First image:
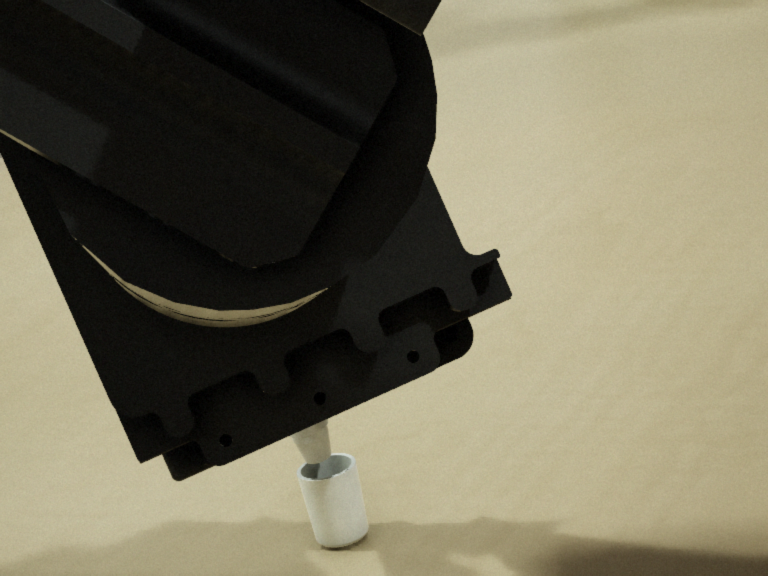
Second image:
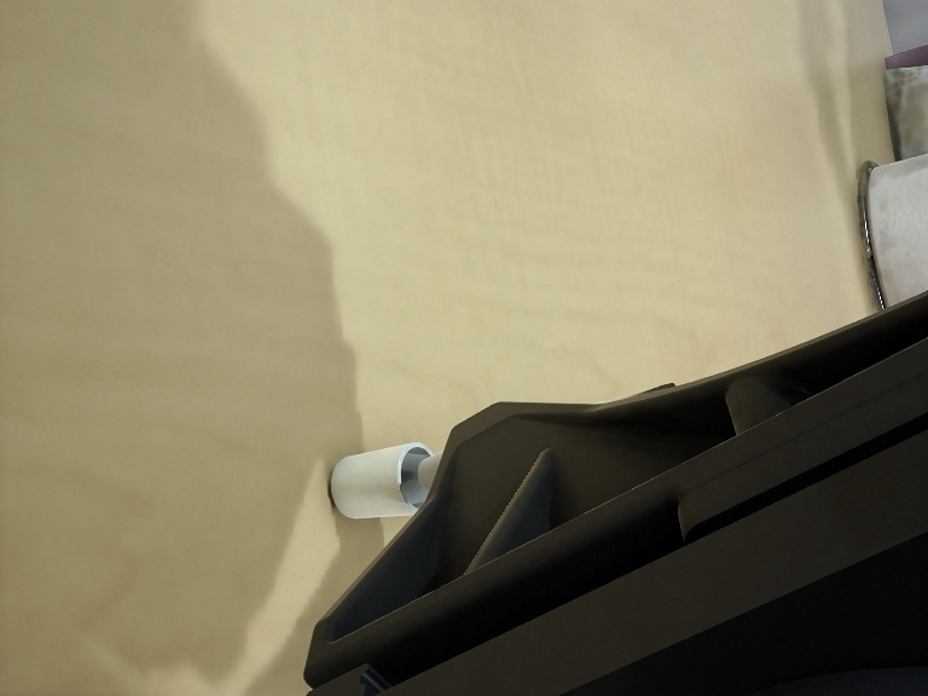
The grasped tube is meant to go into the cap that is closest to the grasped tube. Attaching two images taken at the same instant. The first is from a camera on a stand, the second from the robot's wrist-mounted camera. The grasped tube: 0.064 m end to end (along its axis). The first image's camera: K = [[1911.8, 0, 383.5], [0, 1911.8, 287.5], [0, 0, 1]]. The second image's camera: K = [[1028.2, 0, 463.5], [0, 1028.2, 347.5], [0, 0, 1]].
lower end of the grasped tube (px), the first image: (319, 458)
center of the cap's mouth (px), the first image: (326, 466)
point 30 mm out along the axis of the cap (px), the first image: (299, 355)
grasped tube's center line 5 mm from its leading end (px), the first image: (313, 441)
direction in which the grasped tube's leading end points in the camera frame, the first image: [0.28, 0.89, 0.37]
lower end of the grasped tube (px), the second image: (427, 475)
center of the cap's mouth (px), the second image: (420, 478)
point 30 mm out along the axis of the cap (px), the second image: (544, 462)
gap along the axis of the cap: 3 mm
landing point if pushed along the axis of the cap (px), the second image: (415, 477)
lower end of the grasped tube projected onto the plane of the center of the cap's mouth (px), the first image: (321, 469)
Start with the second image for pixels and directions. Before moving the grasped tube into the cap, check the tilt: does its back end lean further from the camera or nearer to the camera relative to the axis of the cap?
nearer
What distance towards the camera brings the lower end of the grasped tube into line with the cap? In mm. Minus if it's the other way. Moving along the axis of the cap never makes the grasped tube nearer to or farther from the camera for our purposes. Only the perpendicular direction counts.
-2
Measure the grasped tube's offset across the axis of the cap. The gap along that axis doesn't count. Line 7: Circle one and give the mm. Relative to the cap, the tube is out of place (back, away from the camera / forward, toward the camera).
Forward, toward the camera, 2 mm
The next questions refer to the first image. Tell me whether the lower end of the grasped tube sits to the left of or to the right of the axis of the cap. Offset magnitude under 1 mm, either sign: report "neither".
left
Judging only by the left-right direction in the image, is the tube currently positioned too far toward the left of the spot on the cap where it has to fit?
Yes
